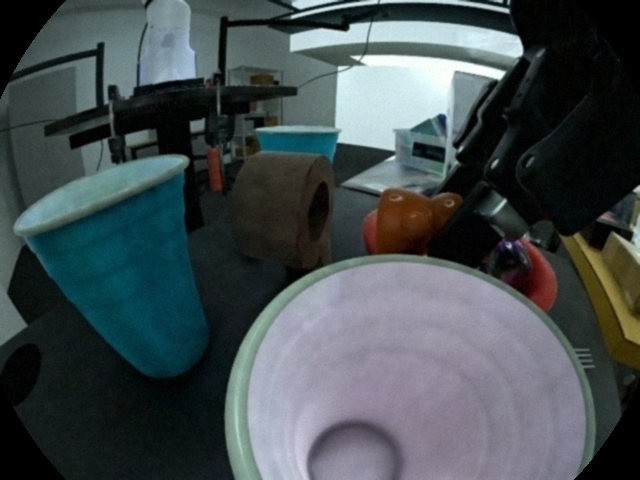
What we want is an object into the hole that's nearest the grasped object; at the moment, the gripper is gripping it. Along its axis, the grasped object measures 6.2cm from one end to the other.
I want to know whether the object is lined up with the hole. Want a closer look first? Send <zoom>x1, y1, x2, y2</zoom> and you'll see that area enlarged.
<zoom>260, 70, 520, 330</zoom>
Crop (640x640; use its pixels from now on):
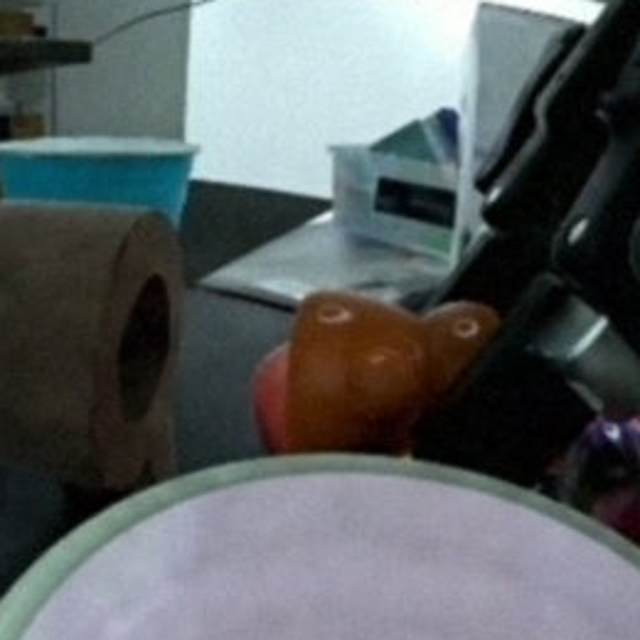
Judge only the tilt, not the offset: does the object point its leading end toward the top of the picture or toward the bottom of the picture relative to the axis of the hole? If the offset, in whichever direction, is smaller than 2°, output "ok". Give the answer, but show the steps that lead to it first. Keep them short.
Leading end at [289, 378]
30 mm back along its center line: [438, 388]
If it were straight, that would be at [434, 405]
The difference has a component of 16.7 px toward the top of the picture
At about 5.1 px/mm, that's 16.7 / 5.1 = 3.3 mm
Its rear end leans asin(3.3 / 30) = 6° that way, so its leading end points toward the bottom of the picture
Answer: Down
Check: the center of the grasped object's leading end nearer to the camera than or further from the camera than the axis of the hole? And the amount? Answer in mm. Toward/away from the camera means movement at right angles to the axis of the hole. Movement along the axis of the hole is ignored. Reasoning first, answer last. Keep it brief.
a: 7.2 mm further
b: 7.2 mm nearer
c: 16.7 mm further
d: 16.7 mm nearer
Leading end at [289, 378], hole at [146, 351]
Gap along the axis ≈ 34.6 mm
Pushed straight in, it lands at [124, 351]
Its miss has a component of 21.7 px nearer to the camera
Scale that way ≈ 1.3 px/mm
Offset = 21.7 / 1.3 = 16.7 mm
Answer: d
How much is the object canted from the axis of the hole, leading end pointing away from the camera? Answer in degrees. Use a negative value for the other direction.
4
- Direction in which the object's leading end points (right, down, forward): [-0.94, -0.07, 0.33]
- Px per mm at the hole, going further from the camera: 1.2
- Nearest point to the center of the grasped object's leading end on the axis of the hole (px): [292, 375]
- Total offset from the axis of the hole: 16.7 mm
